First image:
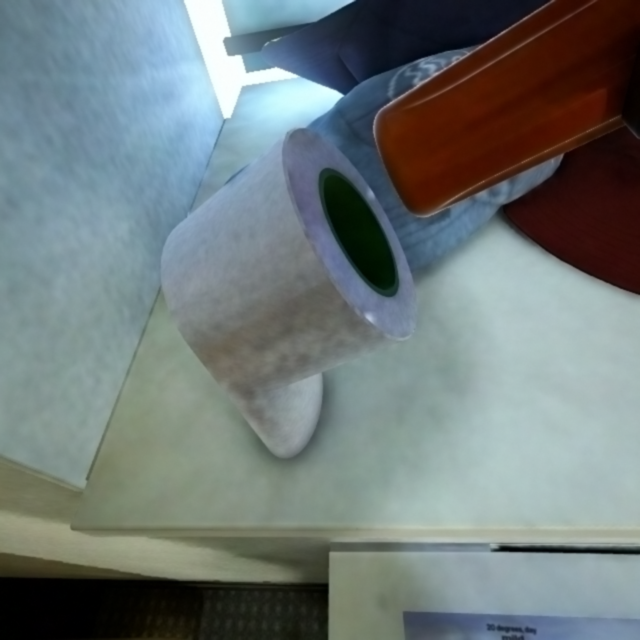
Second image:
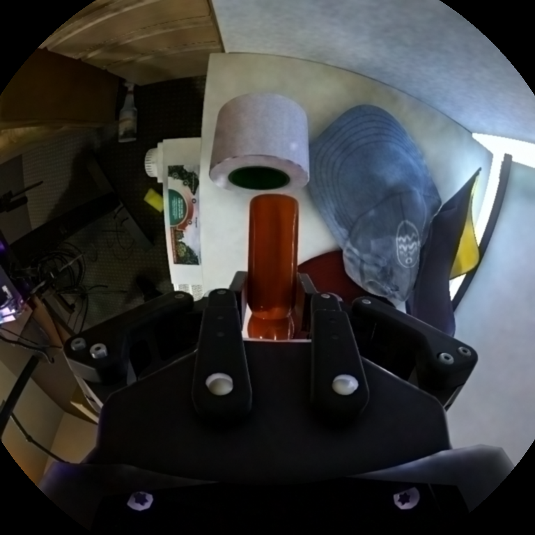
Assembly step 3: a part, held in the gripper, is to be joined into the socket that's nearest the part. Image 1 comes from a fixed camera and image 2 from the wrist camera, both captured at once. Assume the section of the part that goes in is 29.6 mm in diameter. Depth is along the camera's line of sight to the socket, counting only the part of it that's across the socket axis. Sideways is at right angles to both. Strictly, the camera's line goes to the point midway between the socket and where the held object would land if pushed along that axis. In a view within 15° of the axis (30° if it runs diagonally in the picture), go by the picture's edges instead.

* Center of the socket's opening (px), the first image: (362, 232)
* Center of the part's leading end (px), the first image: (392, 171)

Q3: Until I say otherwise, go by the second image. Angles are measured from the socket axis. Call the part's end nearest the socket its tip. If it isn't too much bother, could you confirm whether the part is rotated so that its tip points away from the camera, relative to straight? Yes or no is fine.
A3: No

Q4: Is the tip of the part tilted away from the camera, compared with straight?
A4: No
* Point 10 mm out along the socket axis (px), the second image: (258, 194)
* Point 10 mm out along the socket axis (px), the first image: (394, 213)
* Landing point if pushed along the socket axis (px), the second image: (275, 177)

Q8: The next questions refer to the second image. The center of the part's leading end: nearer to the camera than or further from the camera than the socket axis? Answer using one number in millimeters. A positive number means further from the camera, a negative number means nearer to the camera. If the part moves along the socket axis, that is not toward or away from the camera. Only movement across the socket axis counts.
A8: -4.4

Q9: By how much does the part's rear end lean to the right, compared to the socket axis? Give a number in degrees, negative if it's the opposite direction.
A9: 1

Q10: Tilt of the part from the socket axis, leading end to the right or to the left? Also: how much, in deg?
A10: 1° left
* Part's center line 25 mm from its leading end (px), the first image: (489, 118)
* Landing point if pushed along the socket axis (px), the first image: (350, 198)
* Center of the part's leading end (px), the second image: (274, 197)
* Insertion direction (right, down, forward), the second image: [0.04, -1.00, 0.01]
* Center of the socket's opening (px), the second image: (258, 179)
